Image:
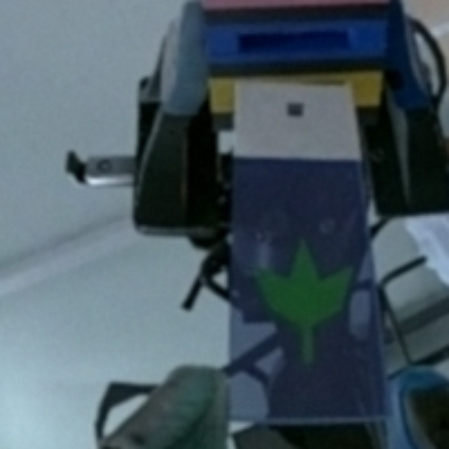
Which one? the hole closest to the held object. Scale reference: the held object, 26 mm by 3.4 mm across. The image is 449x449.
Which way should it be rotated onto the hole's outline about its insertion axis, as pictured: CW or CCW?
CCW
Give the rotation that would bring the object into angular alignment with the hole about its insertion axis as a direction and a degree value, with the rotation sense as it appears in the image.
anticlockwise 4 deg
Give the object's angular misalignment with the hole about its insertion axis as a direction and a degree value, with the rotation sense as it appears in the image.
clockwise 4 deg
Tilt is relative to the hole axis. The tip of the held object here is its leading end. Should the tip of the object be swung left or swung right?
It should be swung left.
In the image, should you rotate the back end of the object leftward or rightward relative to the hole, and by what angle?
Rightward, 2°
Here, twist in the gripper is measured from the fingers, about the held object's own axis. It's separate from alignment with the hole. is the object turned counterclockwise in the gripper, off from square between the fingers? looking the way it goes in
no
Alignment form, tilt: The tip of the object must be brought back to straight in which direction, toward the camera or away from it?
The tip must be brought back 5° away from the camera.
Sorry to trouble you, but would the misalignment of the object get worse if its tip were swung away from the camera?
No
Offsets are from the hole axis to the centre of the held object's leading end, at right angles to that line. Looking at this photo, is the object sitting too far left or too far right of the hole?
It's sitting too far left.
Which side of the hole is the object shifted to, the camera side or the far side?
The far side, 2.6 mm.
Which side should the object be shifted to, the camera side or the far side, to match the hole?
The camera side, 2.6 mm.
